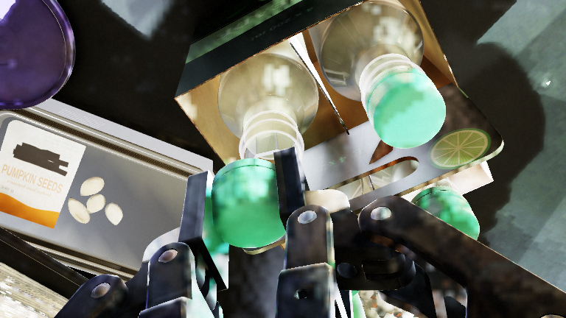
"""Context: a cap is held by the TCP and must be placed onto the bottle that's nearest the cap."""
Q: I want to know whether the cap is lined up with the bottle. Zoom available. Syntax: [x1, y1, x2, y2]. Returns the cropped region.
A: [160, 110, 320, 270]
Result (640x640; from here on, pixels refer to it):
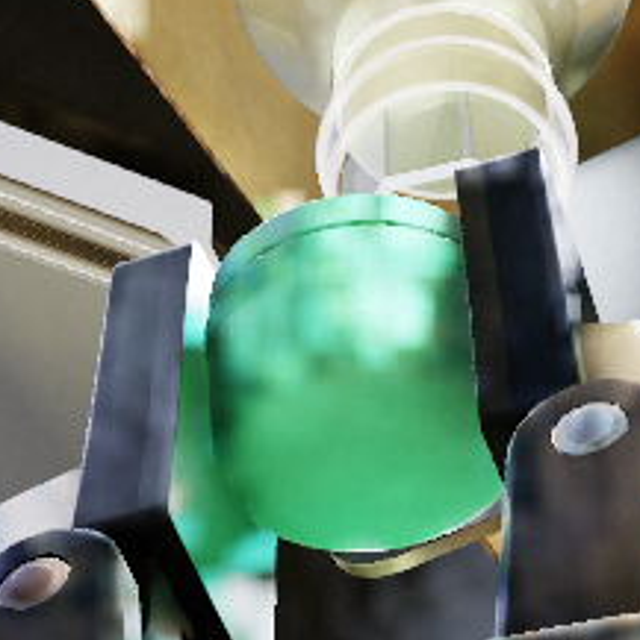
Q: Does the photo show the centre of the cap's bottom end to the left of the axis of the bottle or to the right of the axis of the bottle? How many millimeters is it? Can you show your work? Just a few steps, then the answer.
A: Leading end at [356, 301], bottle at [453, 257]
Gap along the axis ≈ 13.5 mm
Pushed straight on, it lands at [357, 220]
Its miss has a component of 95.3 px to the left
Scale that way ≈ 11.01 px/mm
Offset = 95.3 / 11.01 = 8.7 mm
So: 8.7 mm left
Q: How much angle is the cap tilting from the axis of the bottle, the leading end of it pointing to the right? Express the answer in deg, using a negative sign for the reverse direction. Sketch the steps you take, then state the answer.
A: Leading end at [356, 301]
10 mm back along its center line: [366, 388]
If it were straight, that would be at [356, 368]
The difference has a component of 9.1 px to the right
At about 12.37 px/mm, that's 9.1 / 12.37 = 0.7 mm
Its tail end leans asin(0.7 / 10) = 4° that way, so its leading end points to the left
So: -4
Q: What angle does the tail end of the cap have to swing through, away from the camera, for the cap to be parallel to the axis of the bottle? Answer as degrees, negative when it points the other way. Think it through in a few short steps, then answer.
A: If it were straight, the cap would be seen about 33° from end-on
It's seen about 45° from end-on
Its tail end leans 45 - 33 = 12° further from the camera, so its leading end points nearer to the camera
So: -12
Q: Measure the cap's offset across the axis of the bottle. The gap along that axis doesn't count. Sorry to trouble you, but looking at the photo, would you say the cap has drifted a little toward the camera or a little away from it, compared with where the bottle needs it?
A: toward
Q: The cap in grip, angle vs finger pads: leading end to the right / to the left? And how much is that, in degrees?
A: 0°
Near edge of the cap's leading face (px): [353, 192]
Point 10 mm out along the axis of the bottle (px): [457, 317]
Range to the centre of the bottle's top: 19.2 cm
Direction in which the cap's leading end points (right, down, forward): [-0.12, -0.67, 0.73]
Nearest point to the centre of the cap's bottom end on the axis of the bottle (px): [459, 339]
